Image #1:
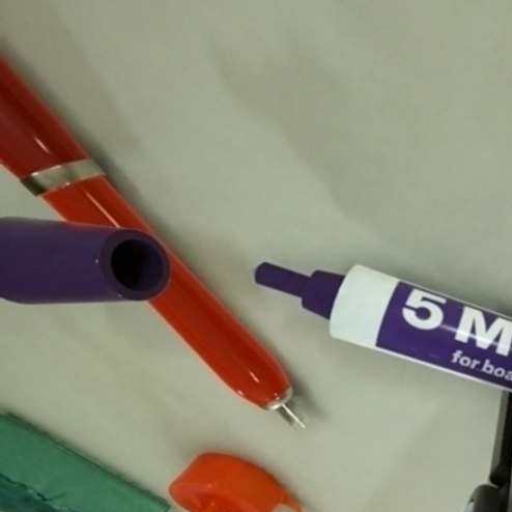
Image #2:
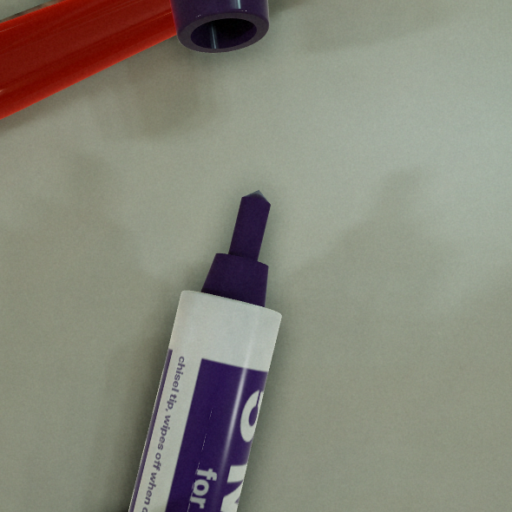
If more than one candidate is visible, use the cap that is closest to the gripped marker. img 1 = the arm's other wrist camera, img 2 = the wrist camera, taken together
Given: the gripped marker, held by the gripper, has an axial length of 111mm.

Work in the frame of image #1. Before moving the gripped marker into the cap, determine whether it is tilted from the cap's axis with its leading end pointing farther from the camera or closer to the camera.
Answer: closer
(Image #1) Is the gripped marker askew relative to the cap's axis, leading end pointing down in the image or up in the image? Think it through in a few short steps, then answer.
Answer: Leading end at [251, 269]
50 mm back along its center line: [477, 343]
If it were straight, that would be at [489, 279]
The difference has a component of 68.3 px down in the image
At about 4.39 px/mm, that's 68.3 / 4.39 = 15.6 mm
Its rear end leans asin(15.6 / 50) = 18° that way, so its leading end points up in the image
Answer: up
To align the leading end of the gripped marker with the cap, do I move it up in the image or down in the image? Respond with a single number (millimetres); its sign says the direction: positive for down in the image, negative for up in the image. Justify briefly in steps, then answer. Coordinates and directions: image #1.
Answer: Leading end at [251, 269], cap at [138, 265]
Gap along the axis ≈ 27.0 mm
Pushed straight in, it lands at [120, 264]
Its miss has a component of 0.6 px up in the image
Scale that way ≈ 4.76 px/mm
Offset = 0.6 / 4.76 = 0.1 mm
Answer: +0.1
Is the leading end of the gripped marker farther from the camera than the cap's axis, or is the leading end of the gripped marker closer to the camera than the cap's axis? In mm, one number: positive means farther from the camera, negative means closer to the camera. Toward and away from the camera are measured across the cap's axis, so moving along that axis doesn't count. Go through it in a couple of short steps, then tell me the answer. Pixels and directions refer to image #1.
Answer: Image #1: leading end at [251, 269], cap at [138, 265]
Image #2: leading end at [258, 189], cap at [223, 34]
Let g be the gap along the axis, d the offset away from image #1's camera, and s the offset downward in image #1
s ≈ -0.1 mm
In image #1 it looks 16.5 mm out along the axis: 0.71 g + 0.71 d = 16.5
In image #2 it looks 2.4 mm across the axis (right is positive): -0.62 d - 0.79 s = 2.4
Solving: g = 27.0 mm, d = -3.7 mm
Answer: -3.7
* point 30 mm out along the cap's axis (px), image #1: [277, 271]
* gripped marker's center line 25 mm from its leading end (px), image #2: [224, 337]
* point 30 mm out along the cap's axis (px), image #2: [247, 212]
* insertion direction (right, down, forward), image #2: [-0.13, -0.99, -0.04]
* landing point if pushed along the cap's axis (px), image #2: [237, 24]
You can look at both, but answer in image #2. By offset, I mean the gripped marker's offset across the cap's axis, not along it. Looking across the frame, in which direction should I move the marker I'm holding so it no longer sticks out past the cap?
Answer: To the left.
